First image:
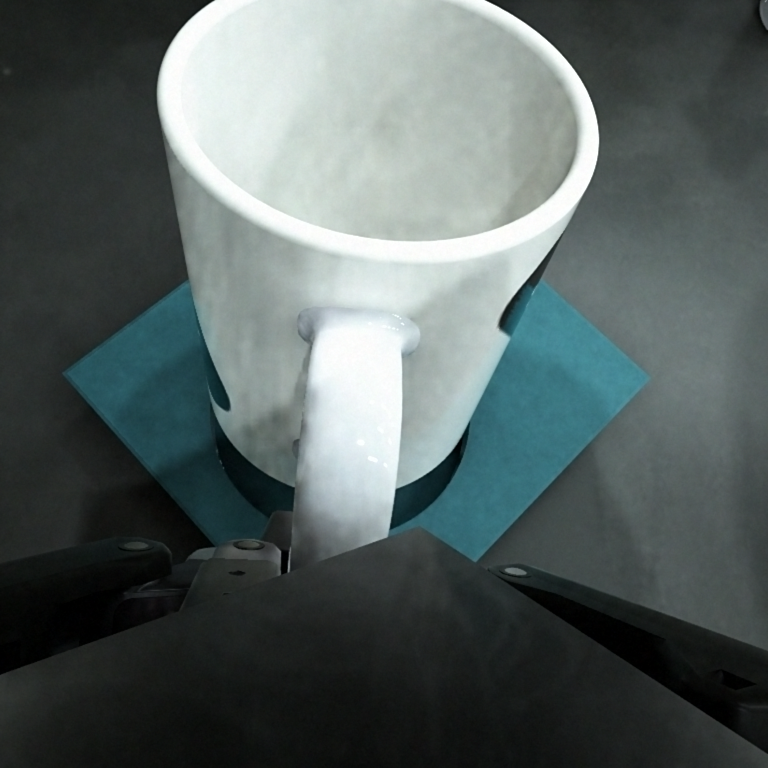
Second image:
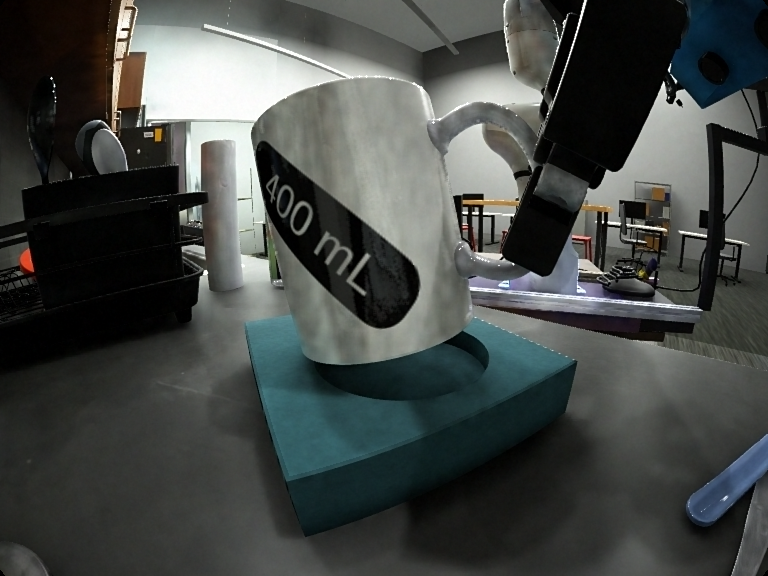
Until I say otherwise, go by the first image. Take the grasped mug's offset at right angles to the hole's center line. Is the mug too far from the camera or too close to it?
Too far from the camera, by 7.1 mm.
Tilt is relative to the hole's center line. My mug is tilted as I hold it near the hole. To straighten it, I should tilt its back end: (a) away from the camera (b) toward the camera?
b
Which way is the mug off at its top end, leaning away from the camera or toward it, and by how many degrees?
Away from the camera, 12°
